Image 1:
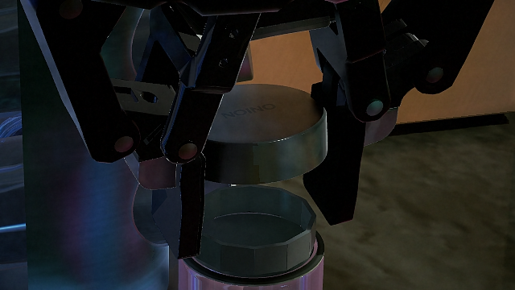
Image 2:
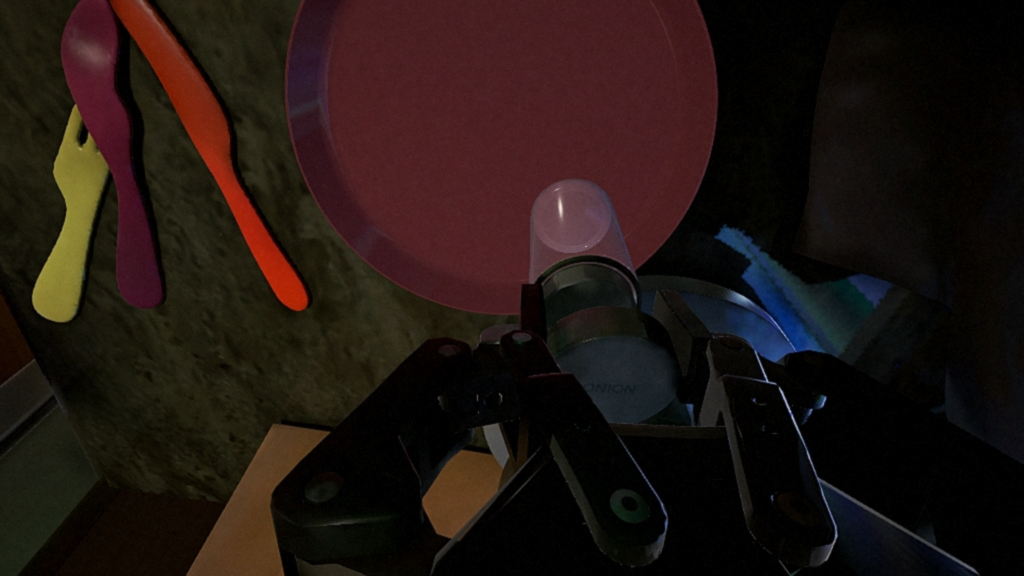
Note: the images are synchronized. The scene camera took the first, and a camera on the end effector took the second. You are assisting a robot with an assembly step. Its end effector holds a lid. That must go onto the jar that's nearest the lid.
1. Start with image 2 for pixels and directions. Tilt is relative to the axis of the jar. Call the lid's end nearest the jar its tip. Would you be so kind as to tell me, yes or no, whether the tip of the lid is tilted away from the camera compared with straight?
No
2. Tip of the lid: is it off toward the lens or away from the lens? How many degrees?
Toward the lens, 5.4°
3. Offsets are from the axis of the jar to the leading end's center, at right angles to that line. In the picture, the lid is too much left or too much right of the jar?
Too much right
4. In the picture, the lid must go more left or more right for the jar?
More left
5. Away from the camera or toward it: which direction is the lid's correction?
Away from the camera.
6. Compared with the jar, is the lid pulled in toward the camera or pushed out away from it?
Pulled in
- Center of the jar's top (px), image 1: [252, 215]
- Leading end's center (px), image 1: [251, 152]
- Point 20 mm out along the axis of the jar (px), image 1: [253, 155]
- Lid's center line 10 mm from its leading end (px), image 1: [249, 120]
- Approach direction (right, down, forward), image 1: [-0.02, 0.88, 0.47]
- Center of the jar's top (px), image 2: [587, 320]
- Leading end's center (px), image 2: [602, 356]
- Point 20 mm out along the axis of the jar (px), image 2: [592, 357]
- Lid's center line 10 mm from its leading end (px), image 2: [607, 380]
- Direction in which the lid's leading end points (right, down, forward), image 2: [0.01, -0.63, 0.78]
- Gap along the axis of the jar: 23.1 mm
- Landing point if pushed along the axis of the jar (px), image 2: [594, 313]
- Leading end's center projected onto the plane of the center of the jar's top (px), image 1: [249, 222]
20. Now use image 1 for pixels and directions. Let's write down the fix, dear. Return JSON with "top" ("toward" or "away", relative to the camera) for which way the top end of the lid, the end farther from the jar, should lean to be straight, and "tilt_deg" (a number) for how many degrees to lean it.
{"top": "toward", "tilt_deg": 4.0}
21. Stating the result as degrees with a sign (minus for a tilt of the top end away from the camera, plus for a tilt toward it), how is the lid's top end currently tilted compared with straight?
-4.0°
